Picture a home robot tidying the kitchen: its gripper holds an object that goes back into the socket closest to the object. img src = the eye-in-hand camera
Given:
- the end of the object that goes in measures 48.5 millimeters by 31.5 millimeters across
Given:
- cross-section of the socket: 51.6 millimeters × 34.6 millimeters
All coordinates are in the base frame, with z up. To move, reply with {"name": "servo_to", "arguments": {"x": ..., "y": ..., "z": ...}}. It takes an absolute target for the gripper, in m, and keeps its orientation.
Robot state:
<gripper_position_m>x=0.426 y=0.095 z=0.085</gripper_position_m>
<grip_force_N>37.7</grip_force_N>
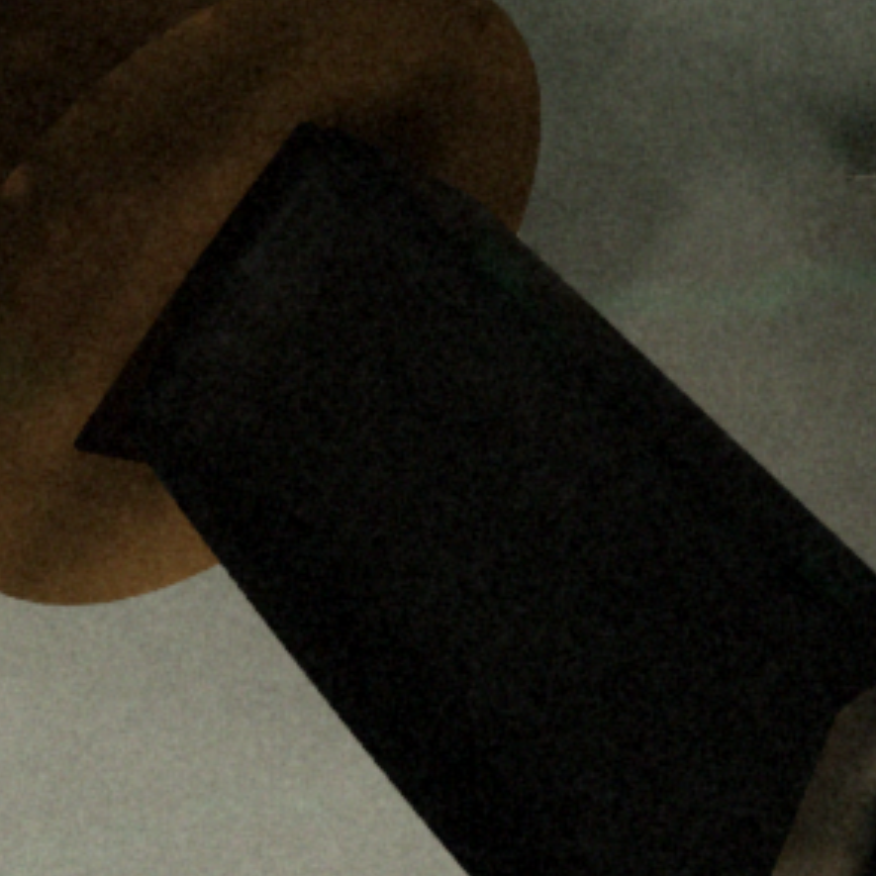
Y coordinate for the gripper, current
0.095 m
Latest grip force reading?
37.7 N
